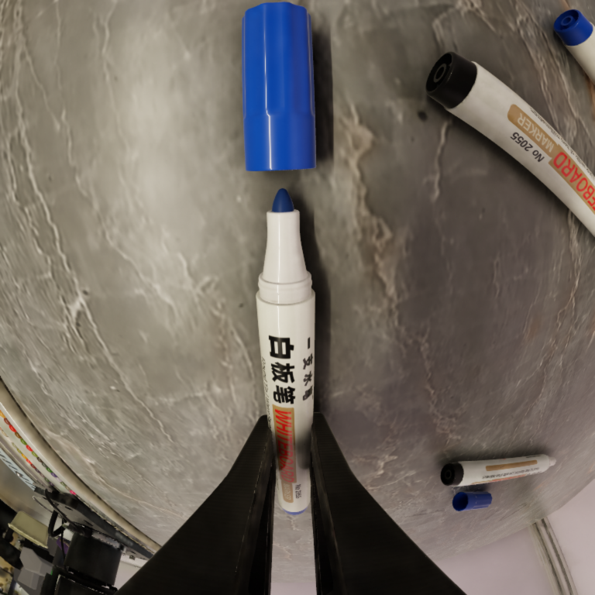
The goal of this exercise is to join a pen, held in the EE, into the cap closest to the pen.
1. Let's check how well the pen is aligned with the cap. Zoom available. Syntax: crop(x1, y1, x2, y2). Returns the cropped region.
crop(170, 100, 360, 290)
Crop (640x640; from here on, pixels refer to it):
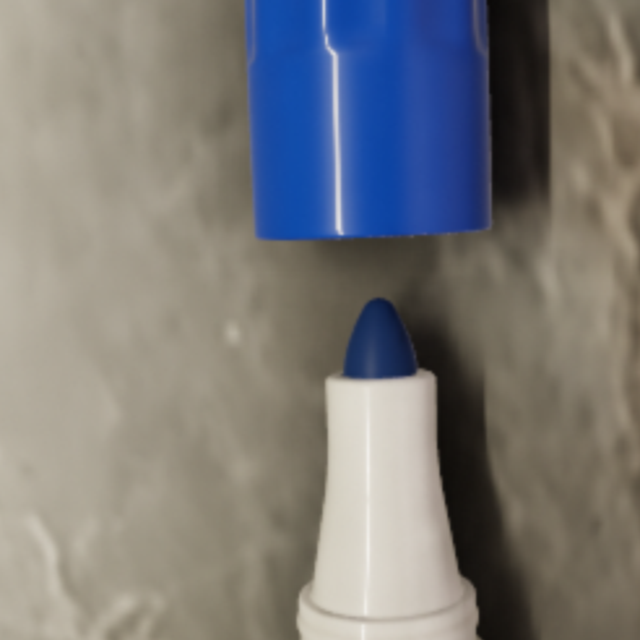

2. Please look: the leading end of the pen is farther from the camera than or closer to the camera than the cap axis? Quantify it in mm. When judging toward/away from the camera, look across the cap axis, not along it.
Can't tell exactly from this view: somewhere between 10.0 mm closer and 4.0 mm farther. A closer look or another angle would help.

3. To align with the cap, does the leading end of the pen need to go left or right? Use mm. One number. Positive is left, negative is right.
0.2

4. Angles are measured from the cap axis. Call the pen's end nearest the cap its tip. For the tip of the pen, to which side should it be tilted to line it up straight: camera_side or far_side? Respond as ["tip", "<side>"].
["tip", "camera_side"]

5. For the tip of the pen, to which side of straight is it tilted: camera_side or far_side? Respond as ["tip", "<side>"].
["tip", "far_side"]

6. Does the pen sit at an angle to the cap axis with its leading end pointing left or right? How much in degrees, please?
1 deg right
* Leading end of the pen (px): [378, 297]
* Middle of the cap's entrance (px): [373, 231]
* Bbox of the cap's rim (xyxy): [271, 225, 475, 239]
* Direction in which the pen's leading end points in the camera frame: [-0.01, -0.91, -0.41]
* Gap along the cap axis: 4.3 mm
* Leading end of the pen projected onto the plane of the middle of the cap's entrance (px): [376, 230]
